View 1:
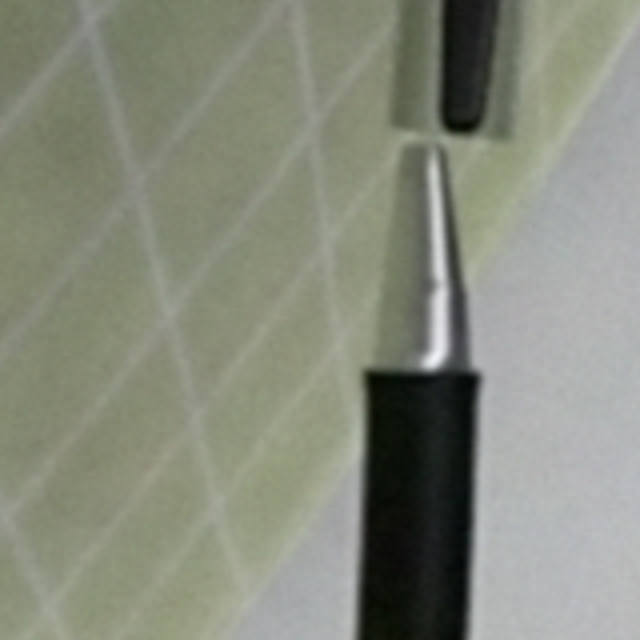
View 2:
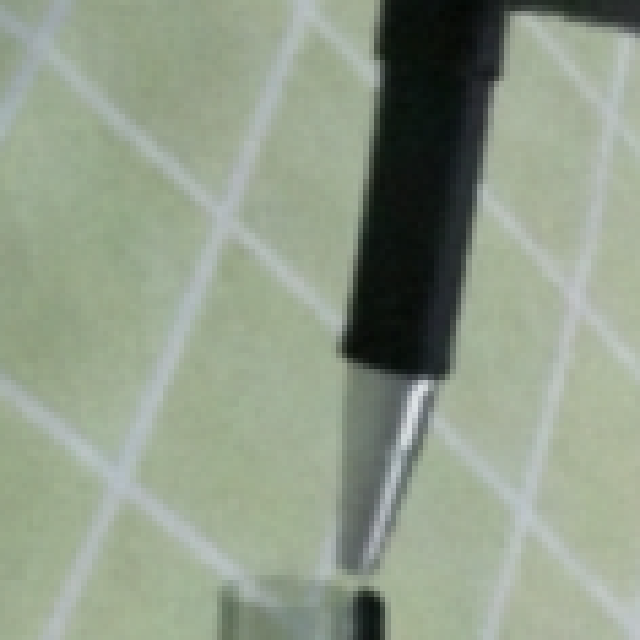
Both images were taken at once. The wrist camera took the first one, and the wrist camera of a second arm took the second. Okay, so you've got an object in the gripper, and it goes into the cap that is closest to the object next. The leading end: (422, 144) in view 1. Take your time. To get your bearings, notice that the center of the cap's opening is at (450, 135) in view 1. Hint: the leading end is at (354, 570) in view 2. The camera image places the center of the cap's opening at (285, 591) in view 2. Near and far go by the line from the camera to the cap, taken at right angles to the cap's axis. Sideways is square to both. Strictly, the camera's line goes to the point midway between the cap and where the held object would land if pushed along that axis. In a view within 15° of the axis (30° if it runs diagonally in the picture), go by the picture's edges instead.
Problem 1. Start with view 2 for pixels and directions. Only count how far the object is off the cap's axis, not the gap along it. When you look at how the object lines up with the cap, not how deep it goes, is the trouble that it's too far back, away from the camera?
Yes

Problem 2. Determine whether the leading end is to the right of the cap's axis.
Yes

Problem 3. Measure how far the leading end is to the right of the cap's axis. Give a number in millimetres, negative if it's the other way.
+5.0

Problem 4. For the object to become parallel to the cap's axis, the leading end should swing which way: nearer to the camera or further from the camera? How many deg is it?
2° nearer

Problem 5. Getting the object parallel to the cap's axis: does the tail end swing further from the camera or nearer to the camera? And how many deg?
2° further
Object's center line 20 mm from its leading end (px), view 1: (420, 436)
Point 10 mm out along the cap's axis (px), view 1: (436, 272)
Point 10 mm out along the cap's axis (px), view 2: (292, 452)
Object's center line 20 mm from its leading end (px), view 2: (405, 302)
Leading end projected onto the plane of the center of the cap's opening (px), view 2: (354, 580)
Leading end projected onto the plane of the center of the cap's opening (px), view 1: (423, 133)

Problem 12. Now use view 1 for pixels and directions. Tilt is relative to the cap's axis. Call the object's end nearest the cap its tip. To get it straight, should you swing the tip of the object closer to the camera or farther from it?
closer
